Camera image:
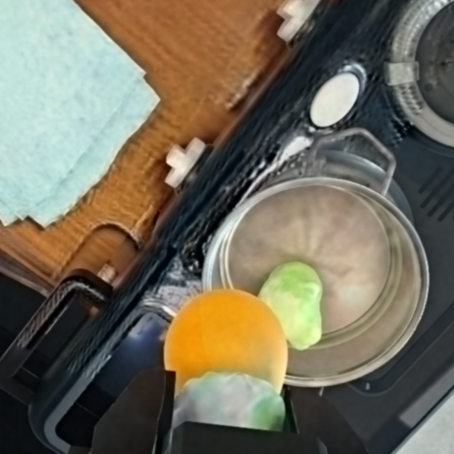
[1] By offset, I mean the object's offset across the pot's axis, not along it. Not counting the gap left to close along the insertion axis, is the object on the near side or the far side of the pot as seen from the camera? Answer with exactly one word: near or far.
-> near
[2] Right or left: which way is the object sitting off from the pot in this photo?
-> left
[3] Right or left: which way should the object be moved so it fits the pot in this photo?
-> right
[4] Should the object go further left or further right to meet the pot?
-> right
